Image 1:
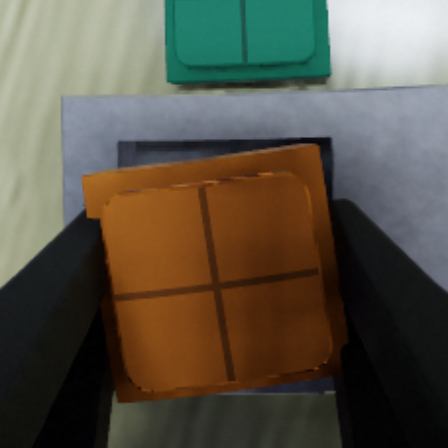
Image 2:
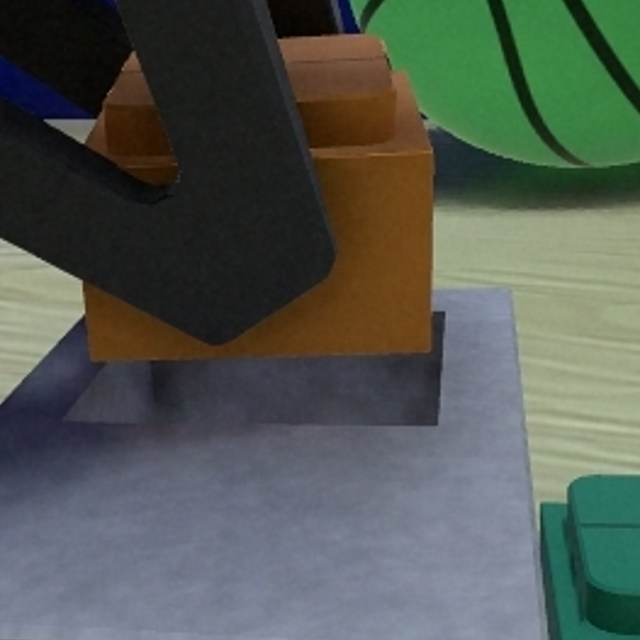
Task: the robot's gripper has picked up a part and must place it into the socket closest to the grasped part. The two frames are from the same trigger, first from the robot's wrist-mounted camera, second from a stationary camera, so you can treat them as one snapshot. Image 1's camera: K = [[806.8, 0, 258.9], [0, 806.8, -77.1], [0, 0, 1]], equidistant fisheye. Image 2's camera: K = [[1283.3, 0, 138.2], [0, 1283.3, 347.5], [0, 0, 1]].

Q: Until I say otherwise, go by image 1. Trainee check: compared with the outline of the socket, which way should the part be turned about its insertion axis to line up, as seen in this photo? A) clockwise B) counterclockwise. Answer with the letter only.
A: A

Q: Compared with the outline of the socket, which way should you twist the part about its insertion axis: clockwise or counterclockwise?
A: Twist it clockwise.

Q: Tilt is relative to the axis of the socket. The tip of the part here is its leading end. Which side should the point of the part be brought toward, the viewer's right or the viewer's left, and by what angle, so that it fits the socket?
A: The viewer's right, 6°

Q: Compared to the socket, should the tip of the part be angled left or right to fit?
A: Right.

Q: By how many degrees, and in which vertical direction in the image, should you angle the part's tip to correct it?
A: 2° up
